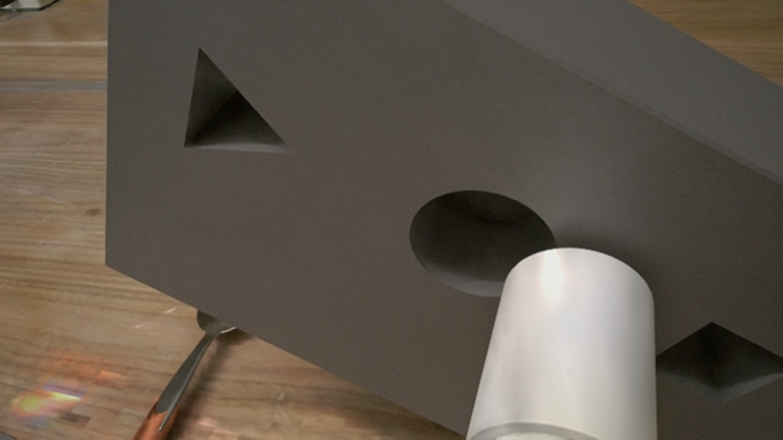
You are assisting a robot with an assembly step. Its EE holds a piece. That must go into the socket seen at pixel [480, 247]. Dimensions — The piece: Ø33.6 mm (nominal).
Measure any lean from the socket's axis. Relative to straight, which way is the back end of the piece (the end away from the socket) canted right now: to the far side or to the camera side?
Camera side
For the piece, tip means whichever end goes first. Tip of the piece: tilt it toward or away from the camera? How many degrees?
Toward, 3°
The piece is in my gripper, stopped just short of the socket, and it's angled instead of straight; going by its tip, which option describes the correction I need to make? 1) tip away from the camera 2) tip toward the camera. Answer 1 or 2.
2
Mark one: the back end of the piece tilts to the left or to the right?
left
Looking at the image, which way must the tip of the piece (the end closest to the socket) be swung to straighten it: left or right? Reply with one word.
left
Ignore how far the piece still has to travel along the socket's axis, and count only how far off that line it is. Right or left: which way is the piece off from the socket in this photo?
It's off to the right.
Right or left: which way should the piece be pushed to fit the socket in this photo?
It should be pushed to the left.
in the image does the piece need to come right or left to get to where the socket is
left
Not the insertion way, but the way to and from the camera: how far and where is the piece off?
8.2 mm too far from the camera
